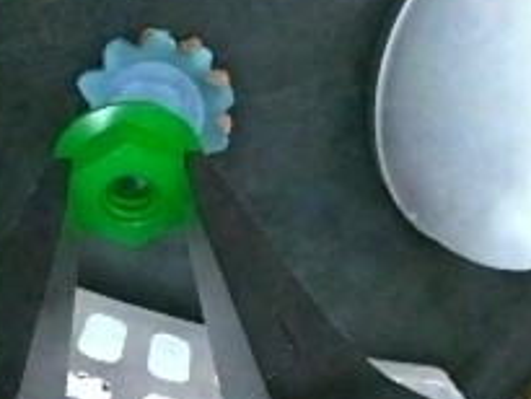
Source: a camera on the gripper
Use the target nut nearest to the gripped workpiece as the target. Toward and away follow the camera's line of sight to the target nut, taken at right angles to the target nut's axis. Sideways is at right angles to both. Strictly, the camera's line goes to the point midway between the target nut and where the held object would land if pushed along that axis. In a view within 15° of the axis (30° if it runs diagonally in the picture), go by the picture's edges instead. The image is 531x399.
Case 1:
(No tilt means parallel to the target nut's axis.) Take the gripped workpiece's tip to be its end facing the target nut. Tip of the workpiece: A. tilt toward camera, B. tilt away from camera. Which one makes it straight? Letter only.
B

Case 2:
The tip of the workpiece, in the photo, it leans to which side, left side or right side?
left

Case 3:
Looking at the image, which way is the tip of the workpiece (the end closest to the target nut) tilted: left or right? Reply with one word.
left

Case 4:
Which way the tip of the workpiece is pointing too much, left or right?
It points too much to the left.
